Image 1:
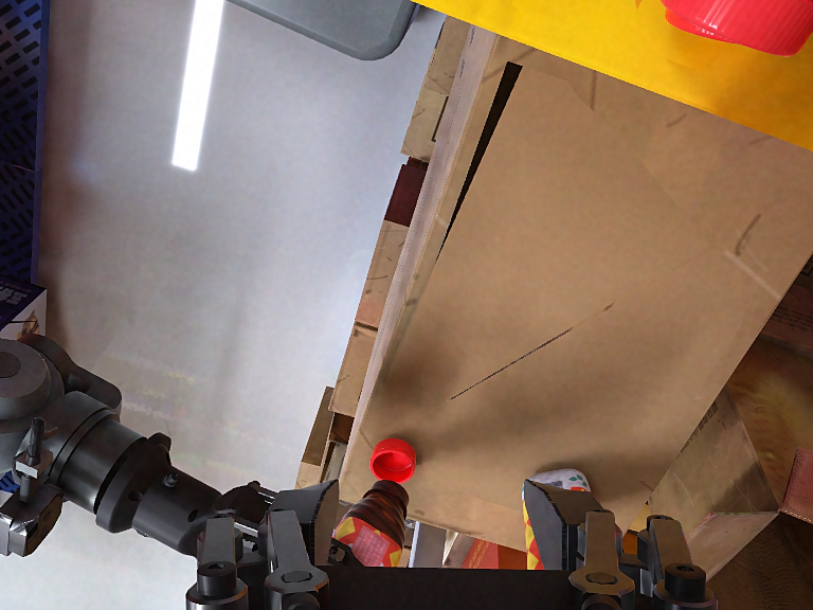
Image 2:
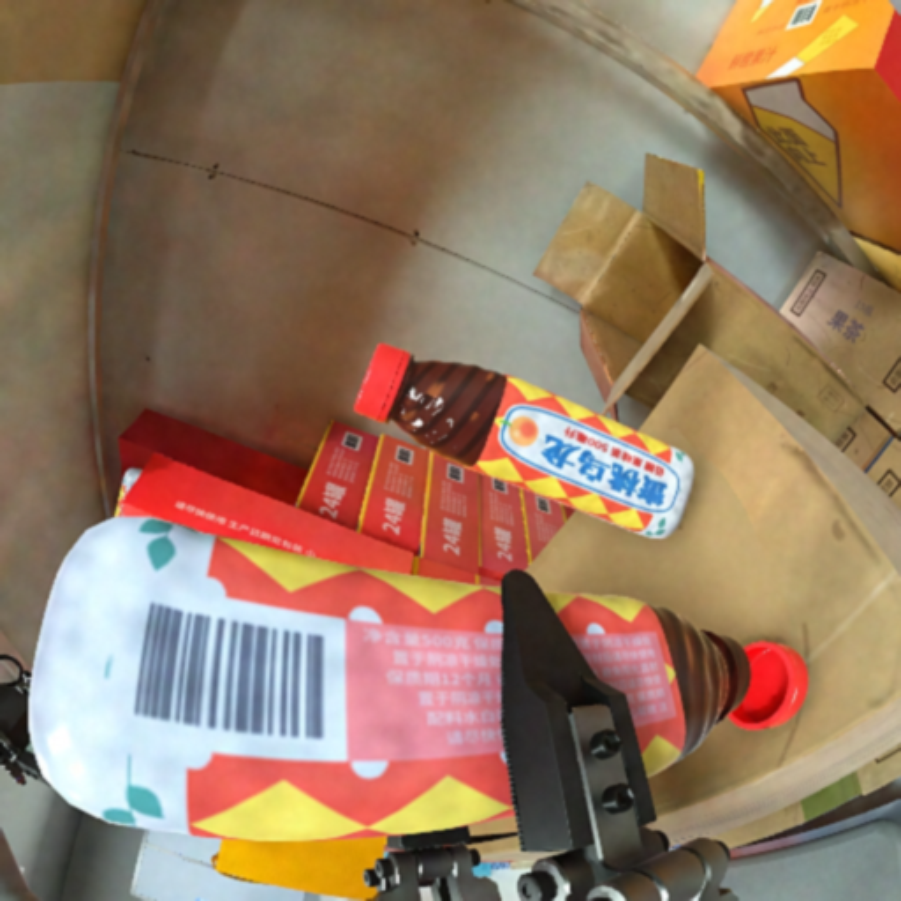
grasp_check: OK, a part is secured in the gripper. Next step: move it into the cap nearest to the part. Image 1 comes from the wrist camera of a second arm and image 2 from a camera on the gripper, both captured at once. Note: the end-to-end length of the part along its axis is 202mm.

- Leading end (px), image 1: [390, 495]
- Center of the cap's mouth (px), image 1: [392, 467]
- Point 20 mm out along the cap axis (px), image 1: [389, 483]
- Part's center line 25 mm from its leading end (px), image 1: [380, 516]
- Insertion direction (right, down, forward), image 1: [0.11, -0.51, 0.86]
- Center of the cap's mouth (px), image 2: [755, 685]
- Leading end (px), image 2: [714, 676]
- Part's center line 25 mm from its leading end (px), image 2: [678, 684]
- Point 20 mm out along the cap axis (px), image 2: [730, 684]
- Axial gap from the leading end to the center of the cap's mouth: 32 mm
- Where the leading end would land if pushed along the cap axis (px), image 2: [755, 679]
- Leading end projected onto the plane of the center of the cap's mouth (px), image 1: [394, 469]

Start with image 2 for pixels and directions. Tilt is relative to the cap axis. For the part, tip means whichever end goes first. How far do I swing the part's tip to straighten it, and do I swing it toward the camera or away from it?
7°, toward the camera

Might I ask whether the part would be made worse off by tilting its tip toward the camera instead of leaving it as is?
No

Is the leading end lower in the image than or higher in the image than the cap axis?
Higher

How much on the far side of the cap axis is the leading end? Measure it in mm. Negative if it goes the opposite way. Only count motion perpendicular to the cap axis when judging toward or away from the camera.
0
